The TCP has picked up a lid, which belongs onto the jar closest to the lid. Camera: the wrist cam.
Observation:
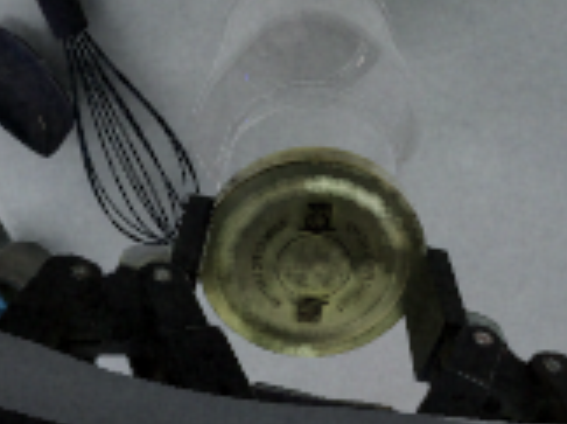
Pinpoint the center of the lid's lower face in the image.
[311, 249]
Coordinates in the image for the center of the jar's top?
[310, 186]
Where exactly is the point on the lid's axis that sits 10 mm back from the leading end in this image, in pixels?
[312, 266]
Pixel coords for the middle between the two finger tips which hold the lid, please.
[313, 237]
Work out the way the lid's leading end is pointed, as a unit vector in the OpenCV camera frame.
[-0.01, -0.33, 0.94]
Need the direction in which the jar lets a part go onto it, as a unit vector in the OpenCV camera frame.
[0.01, -0.45, 0.89]
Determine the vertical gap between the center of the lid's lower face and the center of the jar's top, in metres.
0.0216 m
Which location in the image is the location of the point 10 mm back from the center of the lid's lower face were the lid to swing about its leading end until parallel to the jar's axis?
[312, 270]
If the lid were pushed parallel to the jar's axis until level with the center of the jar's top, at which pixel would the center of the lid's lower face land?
[310, 209]
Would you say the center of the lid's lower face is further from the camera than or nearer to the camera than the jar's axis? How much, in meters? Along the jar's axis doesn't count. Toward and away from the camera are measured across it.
further, 0.0085 m
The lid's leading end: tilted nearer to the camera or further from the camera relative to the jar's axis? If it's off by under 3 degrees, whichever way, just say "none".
further
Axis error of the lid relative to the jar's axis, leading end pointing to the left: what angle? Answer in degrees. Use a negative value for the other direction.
1
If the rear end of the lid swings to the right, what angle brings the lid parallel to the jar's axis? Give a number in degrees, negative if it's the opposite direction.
-1
